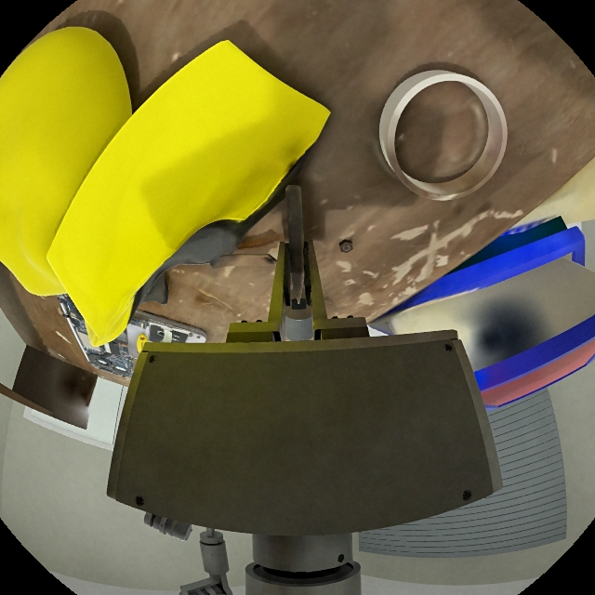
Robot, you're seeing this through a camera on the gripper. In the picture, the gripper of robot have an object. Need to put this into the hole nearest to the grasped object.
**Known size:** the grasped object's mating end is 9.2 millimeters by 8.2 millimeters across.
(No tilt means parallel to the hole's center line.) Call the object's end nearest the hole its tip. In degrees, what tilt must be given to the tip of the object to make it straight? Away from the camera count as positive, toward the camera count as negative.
+9°
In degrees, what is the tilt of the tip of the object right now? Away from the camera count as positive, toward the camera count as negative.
-9°
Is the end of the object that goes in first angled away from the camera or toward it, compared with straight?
toward
